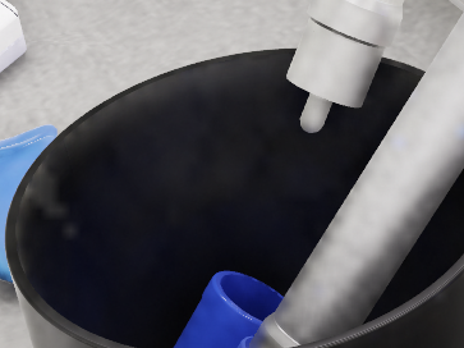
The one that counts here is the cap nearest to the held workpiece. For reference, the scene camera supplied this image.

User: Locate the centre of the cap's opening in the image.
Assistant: (257, 300)
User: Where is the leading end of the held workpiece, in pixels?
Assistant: (307, 132)
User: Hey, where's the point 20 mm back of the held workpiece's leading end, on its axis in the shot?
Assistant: (351, 22)
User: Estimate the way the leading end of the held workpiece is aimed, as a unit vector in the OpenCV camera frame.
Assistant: [-0.37, 0.89, 0.28]
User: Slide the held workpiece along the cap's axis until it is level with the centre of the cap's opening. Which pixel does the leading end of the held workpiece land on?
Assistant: (219, 279)
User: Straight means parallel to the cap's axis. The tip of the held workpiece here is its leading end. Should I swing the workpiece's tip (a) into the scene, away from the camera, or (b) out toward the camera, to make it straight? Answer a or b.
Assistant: a
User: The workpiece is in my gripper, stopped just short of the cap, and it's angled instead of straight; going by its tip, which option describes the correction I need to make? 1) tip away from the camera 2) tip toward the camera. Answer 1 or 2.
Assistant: 1
